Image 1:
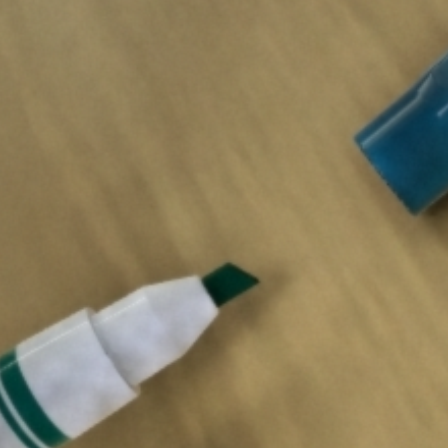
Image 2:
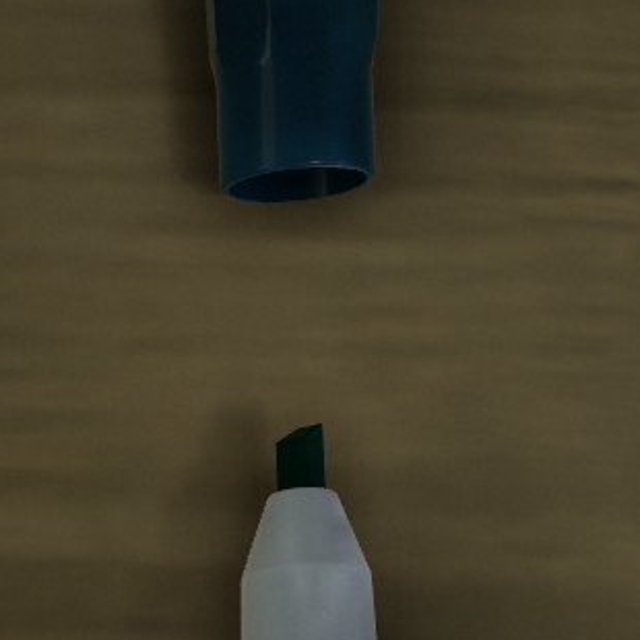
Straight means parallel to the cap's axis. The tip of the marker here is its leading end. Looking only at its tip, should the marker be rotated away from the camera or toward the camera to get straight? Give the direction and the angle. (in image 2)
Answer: Toward the camera, 12.1°
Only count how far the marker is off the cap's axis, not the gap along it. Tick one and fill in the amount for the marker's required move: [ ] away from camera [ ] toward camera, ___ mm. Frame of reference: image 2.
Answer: Away from camera, 1.6 mm
